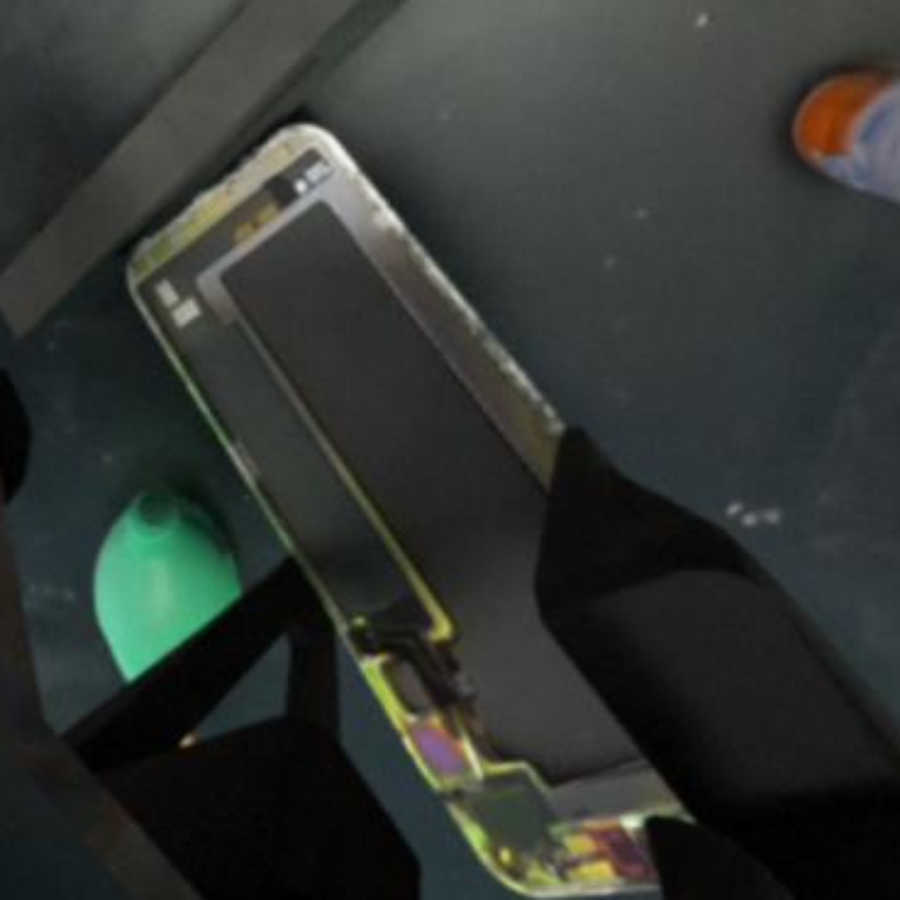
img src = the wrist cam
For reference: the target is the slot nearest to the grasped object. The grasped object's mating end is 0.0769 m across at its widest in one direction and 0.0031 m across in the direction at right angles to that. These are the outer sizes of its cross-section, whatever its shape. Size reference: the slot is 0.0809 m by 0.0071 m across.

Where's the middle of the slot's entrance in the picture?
[209, 164]

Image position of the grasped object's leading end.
[203, 190]

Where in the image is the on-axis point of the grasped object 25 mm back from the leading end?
[255, 268]

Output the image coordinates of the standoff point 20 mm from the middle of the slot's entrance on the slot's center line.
[258, 225]

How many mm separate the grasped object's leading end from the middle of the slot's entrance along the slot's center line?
2 mm

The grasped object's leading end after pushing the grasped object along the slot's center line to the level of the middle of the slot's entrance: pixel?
[198, 184]

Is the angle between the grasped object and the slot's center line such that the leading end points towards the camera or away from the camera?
towards

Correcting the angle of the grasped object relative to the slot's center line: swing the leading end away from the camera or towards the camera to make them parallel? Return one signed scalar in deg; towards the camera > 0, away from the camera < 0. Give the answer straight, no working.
-3

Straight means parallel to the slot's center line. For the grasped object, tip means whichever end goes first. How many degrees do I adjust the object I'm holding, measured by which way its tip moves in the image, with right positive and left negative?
-4°

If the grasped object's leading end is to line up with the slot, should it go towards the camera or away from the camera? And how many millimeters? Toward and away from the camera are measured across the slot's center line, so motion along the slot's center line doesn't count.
Hard to tell from this view: probably between 15 mm towards and 3 mm towards. A closer look or another angle would help.
